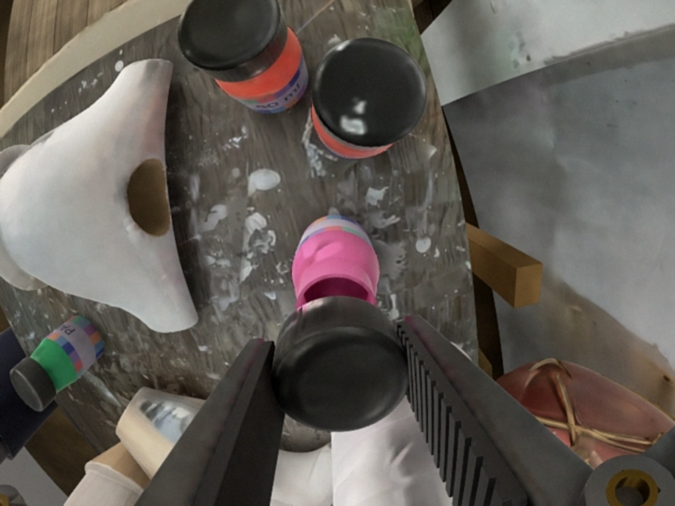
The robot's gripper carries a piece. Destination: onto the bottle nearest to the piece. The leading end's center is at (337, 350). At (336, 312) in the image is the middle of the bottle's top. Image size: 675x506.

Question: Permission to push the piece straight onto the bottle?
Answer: No. Swing the piece's tail end 3.1 degrees left, pivoting on its leading end. Move the piece 3 mm toward the camera. Then push it straight on.
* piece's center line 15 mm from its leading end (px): (341, 382)
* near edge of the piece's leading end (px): (336, 295)
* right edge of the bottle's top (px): (377, 311)
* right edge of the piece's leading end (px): (397, 346)
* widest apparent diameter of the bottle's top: 83 px
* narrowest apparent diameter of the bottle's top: 72 px
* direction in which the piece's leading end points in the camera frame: [-0.07, -0.28, 0.96]
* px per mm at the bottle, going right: 3.0
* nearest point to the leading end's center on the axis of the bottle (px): (337, 341)
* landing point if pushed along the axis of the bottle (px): (336, 320)
